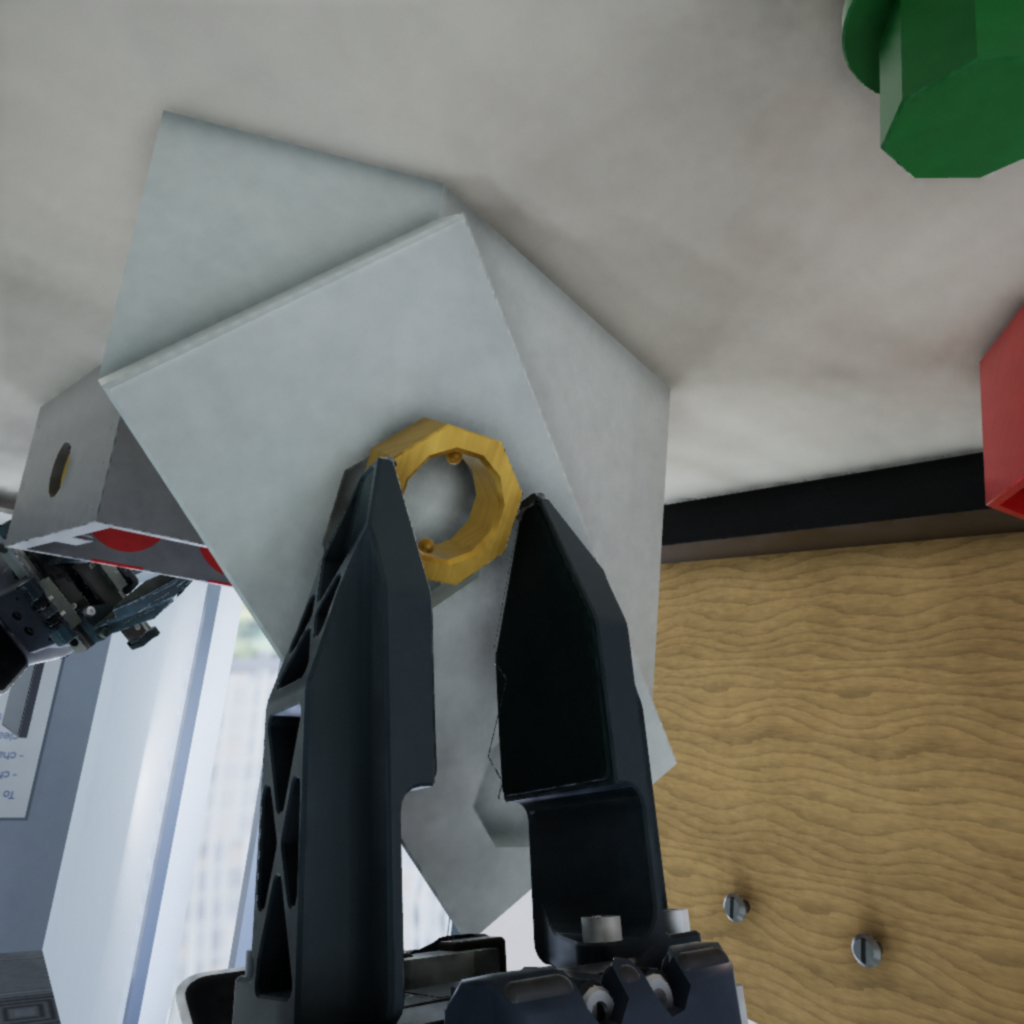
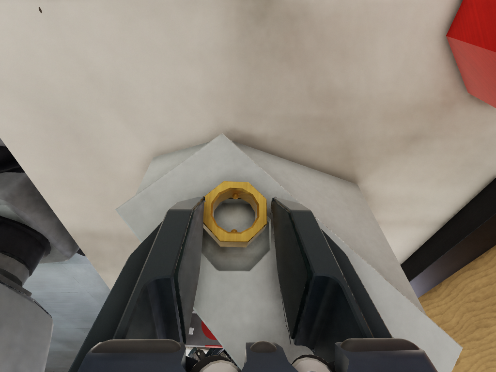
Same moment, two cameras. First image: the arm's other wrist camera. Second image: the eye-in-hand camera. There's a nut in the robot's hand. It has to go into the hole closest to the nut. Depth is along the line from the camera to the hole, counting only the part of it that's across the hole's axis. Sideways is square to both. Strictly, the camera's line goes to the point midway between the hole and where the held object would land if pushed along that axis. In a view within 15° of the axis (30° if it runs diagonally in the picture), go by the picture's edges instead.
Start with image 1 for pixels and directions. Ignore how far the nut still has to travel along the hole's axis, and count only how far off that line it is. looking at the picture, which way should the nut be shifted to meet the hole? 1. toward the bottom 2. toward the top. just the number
1

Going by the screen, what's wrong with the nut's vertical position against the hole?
It's high

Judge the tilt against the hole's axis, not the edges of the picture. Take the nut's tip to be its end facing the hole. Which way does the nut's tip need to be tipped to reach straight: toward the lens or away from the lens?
Away from the lens, by 1.8°.
